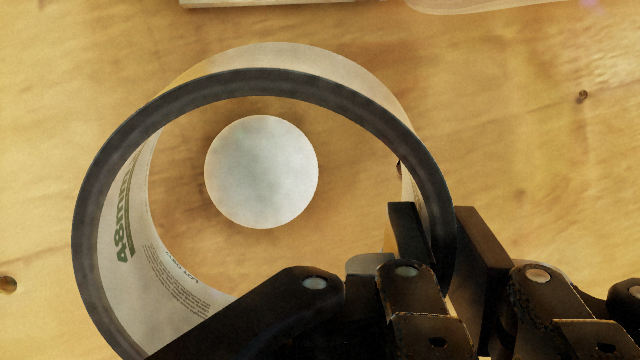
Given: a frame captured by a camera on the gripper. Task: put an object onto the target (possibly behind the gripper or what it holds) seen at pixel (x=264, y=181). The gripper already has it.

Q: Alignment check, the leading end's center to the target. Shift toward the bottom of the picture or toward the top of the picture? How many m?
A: 0.0004 m up

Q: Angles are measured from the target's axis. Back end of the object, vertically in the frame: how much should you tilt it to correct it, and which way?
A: 8°, up

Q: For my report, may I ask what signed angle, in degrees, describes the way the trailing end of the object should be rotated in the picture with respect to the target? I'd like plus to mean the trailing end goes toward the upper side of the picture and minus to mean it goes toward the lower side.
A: +8°

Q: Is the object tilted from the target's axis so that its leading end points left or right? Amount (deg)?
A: 8 degrees right

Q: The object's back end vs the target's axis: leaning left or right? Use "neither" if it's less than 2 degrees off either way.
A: left
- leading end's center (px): (273, 188)
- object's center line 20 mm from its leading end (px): (268, 211)
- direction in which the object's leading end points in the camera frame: [0.00, -0.31, 0.95]
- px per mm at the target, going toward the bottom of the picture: 3.1
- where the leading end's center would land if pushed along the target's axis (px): (271, 182)
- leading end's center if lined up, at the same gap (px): (266, 187)
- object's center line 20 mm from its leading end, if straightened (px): (278, 201)
